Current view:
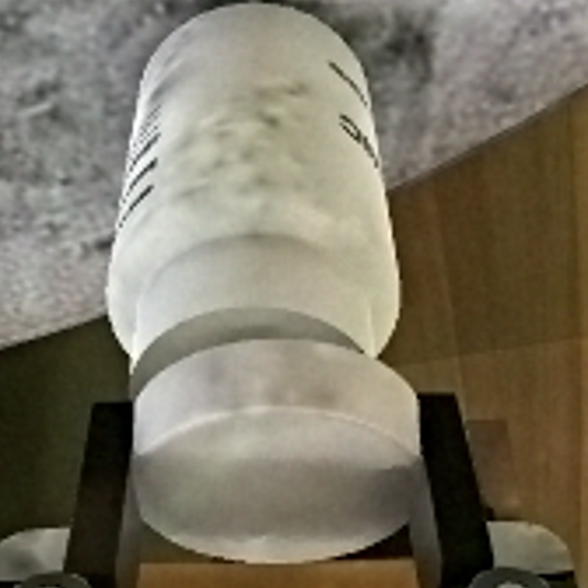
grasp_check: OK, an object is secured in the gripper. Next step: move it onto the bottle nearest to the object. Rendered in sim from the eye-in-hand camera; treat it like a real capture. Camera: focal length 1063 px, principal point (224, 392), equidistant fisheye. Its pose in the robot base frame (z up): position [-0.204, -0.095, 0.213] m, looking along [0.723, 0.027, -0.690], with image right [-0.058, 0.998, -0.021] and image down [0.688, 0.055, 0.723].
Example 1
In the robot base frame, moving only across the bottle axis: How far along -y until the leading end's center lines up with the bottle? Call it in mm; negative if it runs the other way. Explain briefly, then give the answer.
Move right ≈ -3.6 mm, along [-0.09, 1.00, 0.00]
Move to the far side ≈ -2.5 mm, along [1.00, 0.09, 0.00]
y: -3.6 × 1.0 + -2.5 × 0.09 = -3.8 mm
=> 3.8

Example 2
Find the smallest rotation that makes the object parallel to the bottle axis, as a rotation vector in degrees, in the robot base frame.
[0, -8, 0]

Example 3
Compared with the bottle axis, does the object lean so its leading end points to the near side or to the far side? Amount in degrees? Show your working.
If it were straight, the object would be seen about 48° from end-on
It's seen about 56° from end-on
Its tail end leans 56 - 48 = 8° to the far side, so its leading end points to the near side
=> 8° to the near side

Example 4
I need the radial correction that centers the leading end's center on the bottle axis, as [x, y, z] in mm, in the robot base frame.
[-2.1, -3.8, 0.0]

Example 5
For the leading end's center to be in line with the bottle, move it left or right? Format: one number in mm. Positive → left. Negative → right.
3.6

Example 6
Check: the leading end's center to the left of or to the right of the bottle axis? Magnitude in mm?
3.6 mm right

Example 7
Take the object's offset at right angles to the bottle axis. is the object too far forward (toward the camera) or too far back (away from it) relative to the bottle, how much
too far back, 2.5 mm

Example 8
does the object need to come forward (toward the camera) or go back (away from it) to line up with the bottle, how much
forward, 2.5 mm

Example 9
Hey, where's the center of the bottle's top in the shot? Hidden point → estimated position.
(253, 400)

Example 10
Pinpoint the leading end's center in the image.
(276, 428)

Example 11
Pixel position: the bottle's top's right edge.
(380, 399)

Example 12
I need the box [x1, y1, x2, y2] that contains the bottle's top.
[129, 306, 379, 478]

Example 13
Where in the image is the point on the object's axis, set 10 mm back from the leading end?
(276, 481)

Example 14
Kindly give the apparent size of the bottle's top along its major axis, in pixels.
251

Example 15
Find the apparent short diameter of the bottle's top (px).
171

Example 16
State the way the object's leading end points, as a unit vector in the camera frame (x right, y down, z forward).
[0.02, -0.81, 0.59]

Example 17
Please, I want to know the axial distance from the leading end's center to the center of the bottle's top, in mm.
4.0

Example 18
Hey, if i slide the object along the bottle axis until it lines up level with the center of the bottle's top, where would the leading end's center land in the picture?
(276, 410)
